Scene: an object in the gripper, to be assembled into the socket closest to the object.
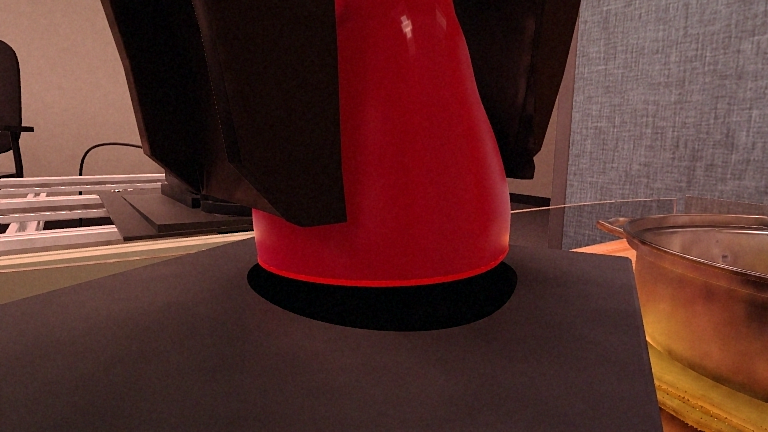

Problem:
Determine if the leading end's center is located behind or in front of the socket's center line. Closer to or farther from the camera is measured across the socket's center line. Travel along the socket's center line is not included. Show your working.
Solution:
Leading end at (386, 251), socket at (385, 273)
Gap along the axis ≈ 2.7 mm
Pushed straight in, it lands at (386, 268)
Its miss has a component of 5.4 px away from the viewer
Scale that way ≈ 1.76 px/mm
Offset = 5.4 / 1.76 = 3.1 mm
So: behind
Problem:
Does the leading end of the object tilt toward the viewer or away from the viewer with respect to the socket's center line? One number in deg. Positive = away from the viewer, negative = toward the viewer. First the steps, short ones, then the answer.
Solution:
If it were straight, the object would be seen about 76° from end-on
It's seen about 79° from end-on
Its tail end leans 79 - 76 = 3° away from the viewer, so its leading end points toward the viewer
So: -3
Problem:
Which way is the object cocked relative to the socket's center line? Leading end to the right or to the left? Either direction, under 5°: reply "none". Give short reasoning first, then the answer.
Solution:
Leading end at (386, 251)
30 mm back along its center line: (378, 59)
If it were straight, that would be at (389, 56)
The difference has a component of 11.1 px to the left
At about 6.59 px/mm, that's 11.1 / 6.59 = 1.7 mm
Its tail end leans asin(1.7 / 30) = 3° that way, so its leading end points to the right
So: none
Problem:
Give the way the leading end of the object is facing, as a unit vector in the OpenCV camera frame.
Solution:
[0.04, 0.99, 0.11]
